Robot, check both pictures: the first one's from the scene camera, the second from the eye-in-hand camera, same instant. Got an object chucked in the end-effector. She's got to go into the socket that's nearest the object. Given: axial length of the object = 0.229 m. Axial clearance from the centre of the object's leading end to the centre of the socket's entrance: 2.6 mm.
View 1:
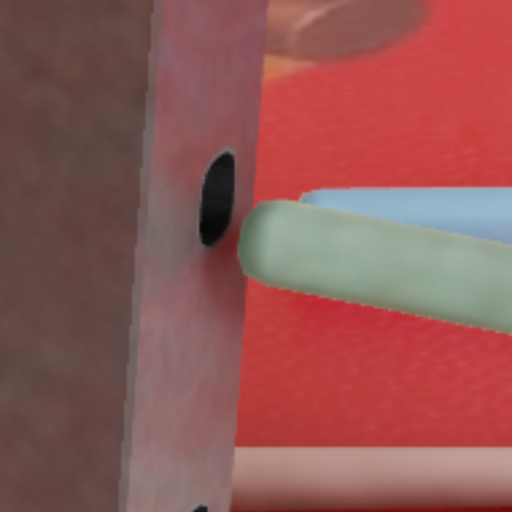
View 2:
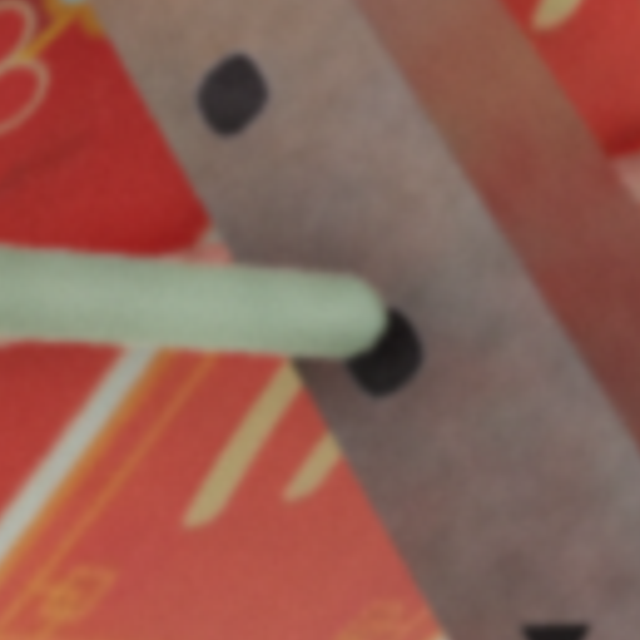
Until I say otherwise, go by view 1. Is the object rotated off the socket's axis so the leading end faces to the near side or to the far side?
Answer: near side

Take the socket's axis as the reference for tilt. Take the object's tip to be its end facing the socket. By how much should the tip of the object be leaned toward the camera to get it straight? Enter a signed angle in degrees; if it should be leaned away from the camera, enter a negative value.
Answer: -14°

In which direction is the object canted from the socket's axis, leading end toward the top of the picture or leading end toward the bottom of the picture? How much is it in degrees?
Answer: up, 1°

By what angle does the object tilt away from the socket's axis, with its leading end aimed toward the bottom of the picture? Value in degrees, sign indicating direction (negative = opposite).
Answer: -1

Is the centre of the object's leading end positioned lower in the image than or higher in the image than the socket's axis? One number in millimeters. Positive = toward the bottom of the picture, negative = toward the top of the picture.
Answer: +2.3

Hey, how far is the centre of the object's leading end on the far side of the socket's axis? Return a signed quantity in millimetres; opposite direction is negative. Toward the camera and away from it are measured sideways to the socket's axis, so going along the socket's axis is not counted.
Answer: -0.9
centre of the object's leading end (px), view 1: [241, 235]
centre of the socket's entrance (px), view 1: [217, 199]
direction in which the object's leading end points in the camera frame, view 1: [-0.97, -0.19, 0.12]
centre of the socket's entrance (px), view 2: [382, 352]
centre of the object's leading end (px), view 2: [368, 318]
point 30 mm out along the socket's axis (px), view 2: [170, 306]
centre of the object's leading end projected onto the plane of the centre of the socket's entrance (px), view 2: [385, 322]
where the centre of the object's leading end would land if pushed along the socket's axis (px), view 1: [207, 229]
